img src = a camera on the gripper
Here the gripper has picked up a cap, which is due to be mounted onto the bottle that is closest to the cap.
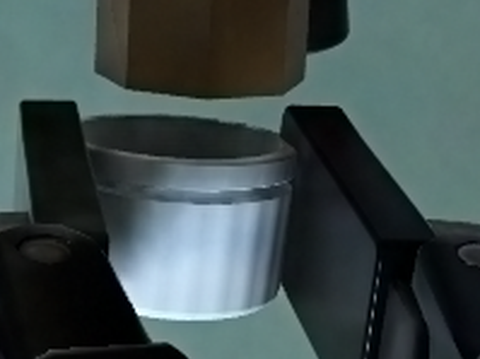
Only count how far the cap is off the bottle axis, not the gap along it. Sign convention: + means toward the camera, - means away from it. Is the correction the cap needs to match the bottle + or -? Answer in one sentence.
The correction is +.

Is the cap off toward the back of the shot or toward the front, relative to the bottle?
Toward the back

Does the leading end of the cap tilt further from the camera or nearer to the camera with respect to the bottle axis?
Further

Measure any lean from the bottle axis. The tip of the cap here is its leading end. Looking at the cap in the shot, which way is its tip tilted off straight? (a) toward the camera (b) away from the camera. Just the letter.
b

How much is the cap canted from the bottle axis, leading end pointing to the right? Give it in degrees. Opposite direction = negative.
+0.8

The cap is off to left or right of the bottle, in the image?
Left
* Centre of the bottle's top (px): (198, 75)
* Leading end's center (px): (175, 135)
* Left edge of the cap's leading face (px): (54, 127)
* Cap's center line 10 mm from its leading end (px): (170, 214)
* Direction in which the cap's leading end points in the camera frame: [0.04, -0.99, -0.13]
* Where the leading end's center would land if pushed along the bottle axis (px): (178, 67)
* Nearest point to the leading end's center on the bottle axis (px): (195, 145)
